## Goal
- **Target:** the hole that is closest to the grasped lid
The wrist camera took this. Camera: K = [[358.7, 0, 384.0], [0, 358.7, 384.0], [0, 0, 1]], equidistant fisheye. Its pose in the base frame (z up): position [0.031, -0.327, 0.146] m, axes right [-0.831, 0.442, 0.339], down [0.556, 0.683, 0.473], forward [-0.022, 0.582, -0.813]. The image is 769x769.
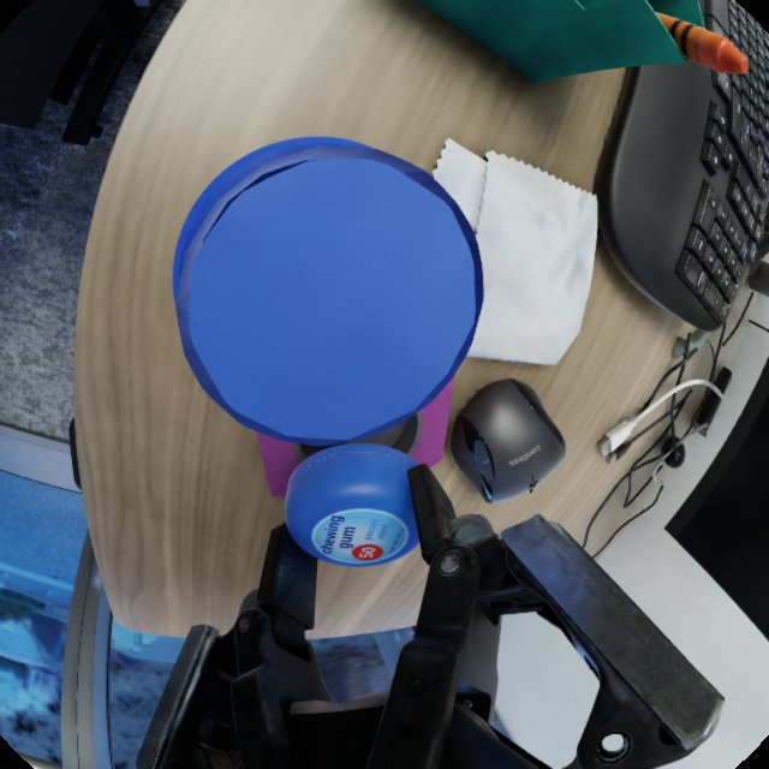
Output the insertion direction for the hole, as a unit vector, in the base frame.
[0.00, 0.00, -1.00]
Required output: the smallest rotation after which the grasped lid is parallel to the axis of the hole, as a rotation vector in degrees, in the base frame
[-8, -13, 0]
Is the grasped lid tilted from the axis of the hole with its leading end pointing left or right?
right
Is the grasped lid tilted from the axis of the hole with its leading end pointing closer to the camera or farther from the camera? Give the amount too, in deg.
farther, 5°
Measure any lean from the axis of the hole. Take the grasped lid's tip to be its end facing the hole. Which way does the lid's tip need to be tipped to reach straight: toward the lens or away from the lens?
Toward the lens, by 5°.
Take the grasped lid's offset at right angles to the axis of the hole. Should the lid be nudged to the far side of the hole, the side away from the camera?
Yes
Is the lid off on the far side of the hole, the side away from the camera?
No
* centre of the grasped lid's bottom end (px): (358, 495)
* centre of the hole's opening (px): (360, 438)
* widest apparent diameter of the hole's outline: 123 px
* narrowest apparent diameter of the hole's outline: 93 px
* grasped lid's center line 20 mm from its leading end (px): (360, 537)
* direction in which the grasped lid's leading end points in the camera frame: [-0.08, -0.49, 0.87]
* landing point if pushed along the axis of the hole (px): (337, 442)
